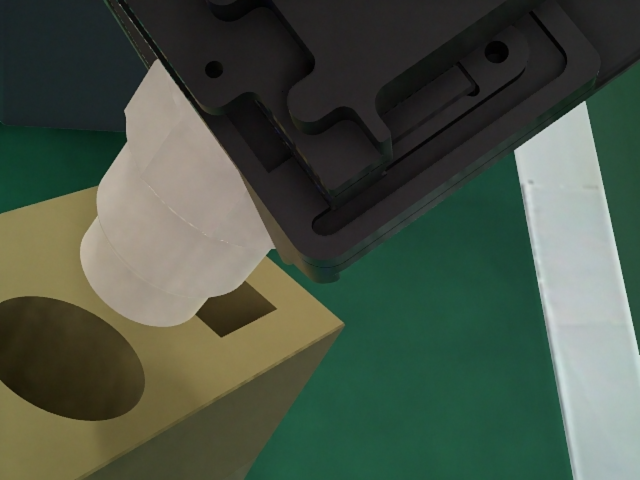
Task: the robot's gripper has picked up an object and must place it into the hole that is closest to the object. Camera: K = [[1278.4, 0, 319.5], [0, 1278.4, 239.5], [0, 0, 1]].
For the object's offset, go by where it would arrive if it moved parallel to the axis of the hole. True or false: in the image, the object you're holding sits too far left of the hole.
False
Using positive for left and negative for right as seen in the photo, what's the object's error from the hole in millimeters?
-6.2 mm
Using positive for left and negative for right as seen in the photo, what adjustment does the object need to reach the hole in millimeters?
+6.2 mm
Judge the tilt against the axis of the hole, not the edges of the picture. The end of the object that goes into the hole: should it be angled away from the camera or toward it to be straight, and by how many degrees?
Toward the camera, 10°
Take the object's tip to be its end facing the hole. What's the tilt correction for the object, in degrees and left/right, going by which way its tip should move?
6° right
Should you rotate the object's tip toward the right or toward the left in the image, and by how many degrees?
Toward the right, 6°
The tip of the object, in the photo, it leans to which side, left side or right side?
left
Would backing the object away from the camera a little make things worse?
Yes
